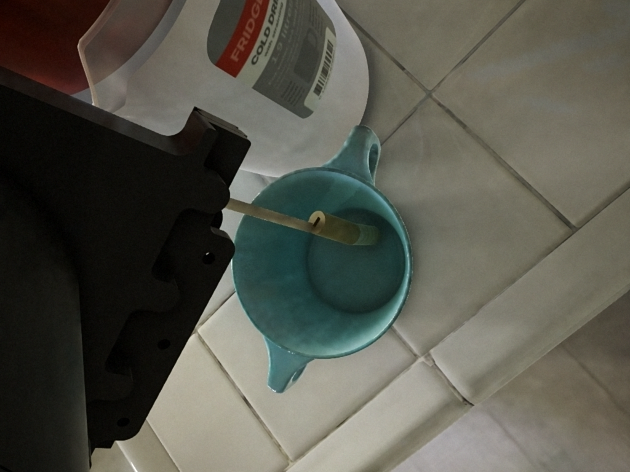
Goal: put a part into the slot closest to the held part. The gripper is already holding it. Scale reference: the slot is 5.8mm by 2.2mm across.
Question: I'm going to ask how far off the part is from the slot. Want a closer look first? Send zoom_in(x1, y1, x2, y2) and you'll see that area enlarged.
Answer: zoom_in(250, 170, 350, 270)
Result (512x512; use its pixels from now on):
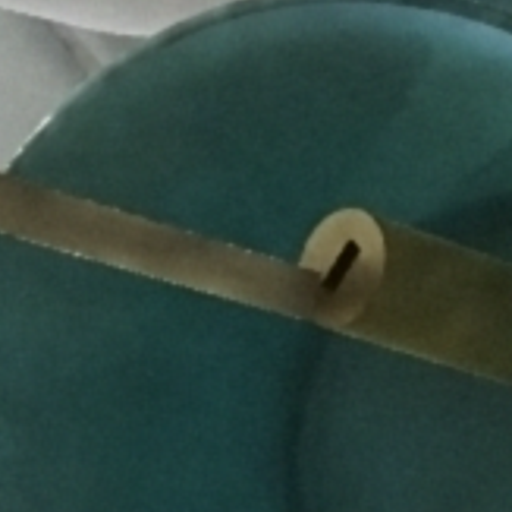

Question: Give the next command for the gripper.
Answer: Tilt the part's back end 2.4 degrees away from the camera, pivoting on its leading end. Turn it 22.1 degrees clockwise, as seen from its back end. Shift the part 0.35 cm up in the image and 0.27 cm toward the camera. Then guide it straight in.
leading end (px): [310, 296]
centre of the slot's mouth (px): [340, 267]
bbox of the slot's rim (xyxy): [319, 236, 362, 298]
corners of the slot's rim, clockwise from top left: [350, 236], [362, 249], [330, 298], [319, 286]
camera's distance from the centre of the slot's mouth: 24.0 cm

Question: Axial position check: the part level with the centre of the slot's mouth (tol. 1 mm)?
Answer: yes
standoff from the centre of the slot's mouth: 0.01 cm
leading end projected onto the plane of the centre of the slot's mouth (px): [311, 296]
